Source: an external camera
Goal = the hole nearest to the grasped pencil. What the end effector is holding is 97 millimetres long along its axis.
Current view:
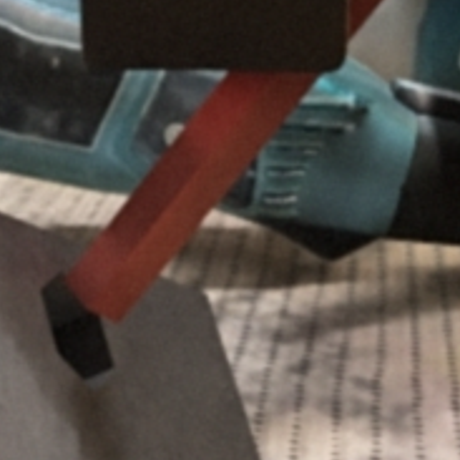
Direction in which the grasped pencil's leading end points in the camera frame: [-0.57, 0.76, 0.33]
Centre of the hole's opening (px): (78, 330)
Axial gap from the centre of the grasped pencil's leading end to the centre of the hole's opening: 2.1 mm
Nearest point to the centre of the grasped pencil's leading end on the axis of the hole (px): (97, 322)
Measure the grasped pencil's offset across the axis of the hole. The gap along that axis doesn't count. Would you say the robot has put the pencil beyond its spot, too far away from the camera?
Yes
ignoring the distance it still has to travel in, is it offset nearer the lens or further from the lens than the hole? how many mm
further from the lens, 2.2 mm
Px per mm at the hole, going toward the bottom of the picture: 10.7
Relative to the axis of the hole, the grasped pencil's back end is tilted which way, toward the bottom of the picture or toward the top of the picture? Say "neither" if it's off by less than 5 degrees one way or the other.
Up
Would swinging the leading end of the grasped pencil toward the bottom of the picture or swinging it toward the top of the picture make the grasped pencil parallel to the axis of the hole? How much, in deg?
25 degrees up
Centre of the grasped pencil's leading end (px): (95, 296)
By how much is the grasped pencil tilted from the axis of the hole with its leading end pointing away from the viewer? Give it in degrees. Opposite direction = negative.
+2
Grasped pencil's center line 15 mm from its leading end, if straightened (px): (235, 234)
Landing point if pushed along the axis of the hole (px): (77, 304)
